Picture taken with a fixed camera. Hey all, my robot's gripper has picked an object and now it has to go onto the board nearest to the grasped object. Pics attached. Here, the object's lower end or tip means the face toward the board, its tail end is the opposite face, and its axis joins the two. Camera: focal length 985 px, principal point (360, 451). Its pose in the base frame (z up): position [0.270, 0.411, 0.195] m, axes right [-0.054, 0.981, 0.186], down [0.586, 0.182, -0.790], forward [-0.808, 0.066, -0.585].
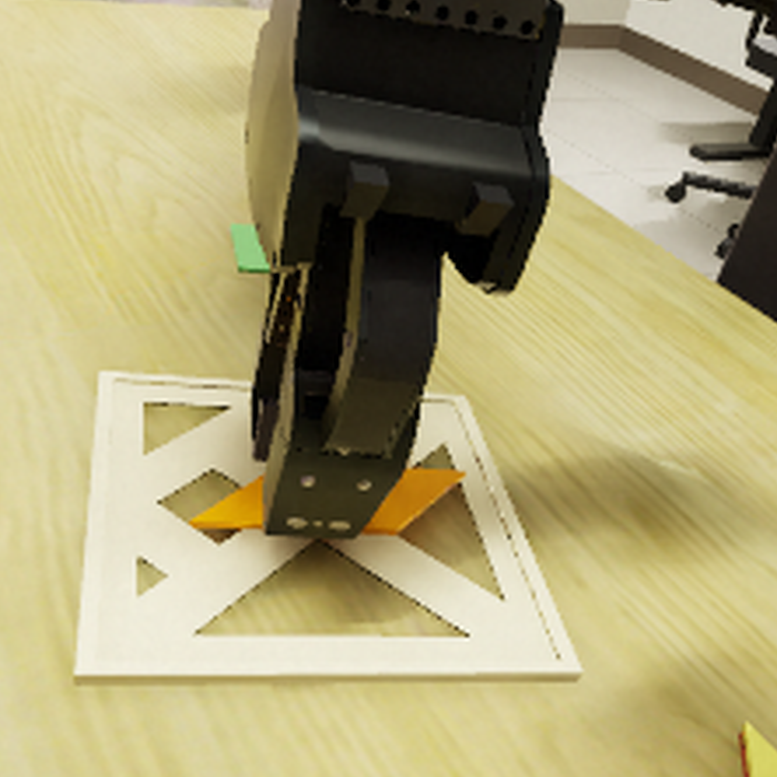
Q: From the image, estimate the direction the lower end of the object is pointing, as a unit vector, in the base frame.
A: [-0.01, -0.01, -1.00]

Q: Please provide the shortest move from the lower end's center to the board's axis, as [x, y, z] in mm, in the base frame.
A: [2.6, -7.2, 0.0]

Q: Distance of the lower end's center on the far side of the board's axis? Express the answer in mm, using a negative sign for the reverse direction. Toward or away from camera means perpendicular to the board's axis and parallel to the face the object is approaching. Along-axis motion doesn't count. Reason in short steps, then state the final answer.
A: Lower end at (337, 499), board at (312, 508)
Gap along the axis ≈ 3.0 mm
Pushed straight on, it lands at (336, 507)
Its miss has a component of 6.1 px farther from the camera
Scale that way ≈ 2.08 px/mm
Offset = 6.1 / 2.08 = 2.9 mm
Final answer: 2.9

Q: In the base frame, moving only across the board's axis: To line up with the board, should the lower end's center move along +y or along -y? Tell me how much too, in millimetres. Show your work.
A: Move right ≈ -7.0 mm, along [0.05, 1.00, 0.00]
Move farther from the camera ≈ -3.0 mm, along [-1.00, 0.05, 0.00]
y: -7.0 × 1.0 + -3.0 × 0.05 = -7.2 mm
Final answer: -y, 7.2 mm

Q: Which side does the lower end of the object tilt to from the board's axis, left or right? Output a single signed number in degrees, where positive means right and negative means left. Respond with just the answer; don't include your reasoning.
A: -1
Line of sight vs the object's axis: 51°
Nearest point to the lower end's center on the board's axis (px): (313, 500)
